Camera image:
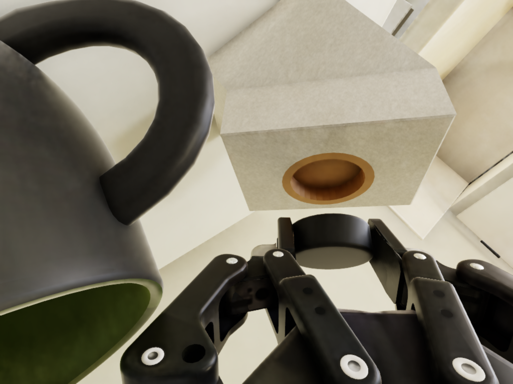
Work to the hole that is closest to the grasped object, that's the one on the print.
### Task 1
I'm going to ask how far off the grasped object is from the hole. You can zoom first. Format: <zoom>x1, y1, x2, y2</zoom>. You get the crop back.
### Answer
<zoom>230, 110, 420, 300</zoom>
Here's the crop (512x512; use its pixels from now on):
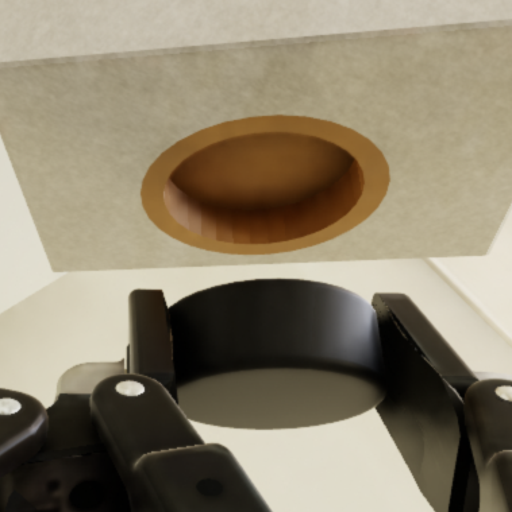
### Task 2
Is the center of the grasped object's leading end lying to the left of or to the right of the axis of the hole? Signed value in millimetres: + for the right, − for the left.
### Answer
-1.8
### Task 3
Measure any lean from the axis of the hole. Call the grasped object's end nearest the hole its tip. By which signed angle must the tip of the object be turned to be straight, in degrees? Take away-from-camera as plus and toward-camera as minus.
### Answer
+4°
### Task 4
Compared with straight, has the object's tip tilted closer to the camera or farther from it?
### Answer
Closer to the camera.
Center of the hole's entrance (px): (261, 193)
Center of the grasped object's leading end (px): (264, 320)
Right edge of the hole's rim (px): (364, 184)
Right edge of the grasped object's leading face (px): (375, 313)
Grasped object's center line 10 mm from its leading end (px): (268, 367)
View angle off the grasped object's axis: 68°
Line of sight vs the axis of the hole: 55°
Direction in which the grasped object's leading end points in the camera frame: [0.04, -0.87, 0.49]
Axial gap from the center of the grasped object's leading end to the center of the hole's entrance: 31.4 mm
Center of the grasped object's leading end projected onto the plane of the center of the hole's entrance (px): (253, 193)
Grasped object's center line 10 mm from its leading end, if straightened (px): (268, 366)
